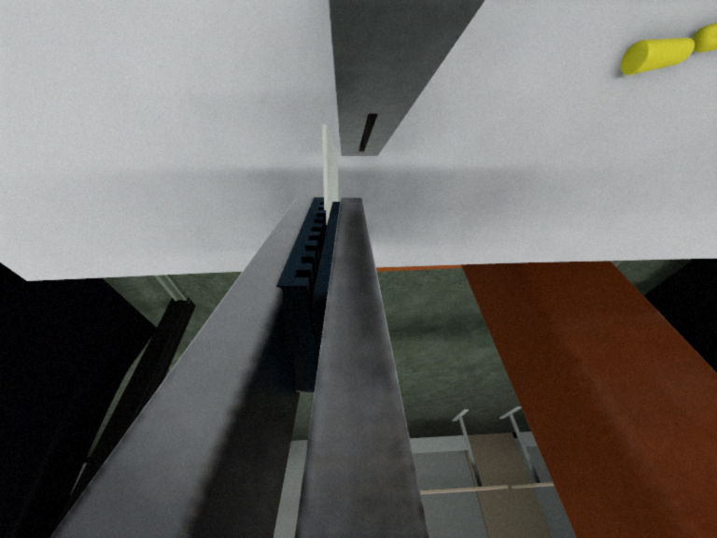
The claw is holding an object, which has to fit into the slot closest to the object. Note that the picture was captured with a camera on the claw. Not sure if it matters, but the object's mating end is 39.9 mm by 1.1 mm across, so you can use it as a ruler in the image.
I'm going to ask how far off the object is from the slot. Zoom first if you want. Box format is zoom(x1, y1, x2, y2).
zoom(250, 90, 410, 250)
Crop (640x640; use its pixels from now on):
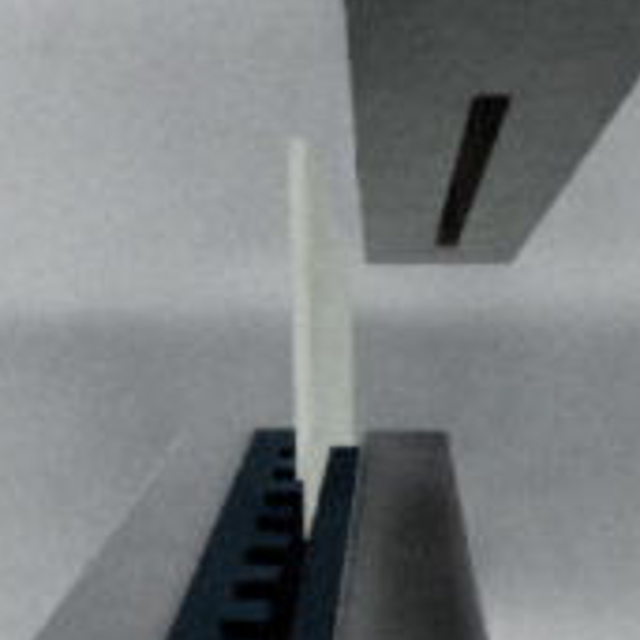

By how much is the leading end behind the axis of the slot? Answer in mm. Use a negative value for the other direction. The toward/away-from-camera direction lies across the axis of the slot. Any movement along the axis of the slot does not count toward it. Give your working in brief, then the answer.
Leading end at (327, 213), slot at (462, 191)
Gap along the axis ≈ 0.9 mm
Pushed straight in, it lands at (327, 199)
Its miss has a component of 7.5 px away from the viewer
Scale that way ≈ 3.36 px/mm
Offset = 7.5 / 3.36 = 2.2 mm
=> 2.2

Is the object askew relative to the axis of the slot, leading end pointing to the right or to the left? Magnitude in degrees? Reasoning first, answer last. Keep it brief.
Leading end at (327, 213)
10 mm back along its center line: (330, 358)
If it were straight, that would be at (332, 358)
The difference has a component of 2.5 px to the left
At about 13.46 px/mm, that's 2.5 / 13.46 = 0.2 mm
Its tail end leans asin(0.2 / 10) = 1° that way, so its leading end points to the right
=> 1° right
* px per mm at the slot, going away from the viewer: 3.6
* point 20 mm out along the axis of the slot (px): (464, 482)
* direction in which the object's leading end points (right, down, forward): [0.01, -0.96, -0.26]
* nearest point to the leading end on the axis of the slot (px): (462, 205)
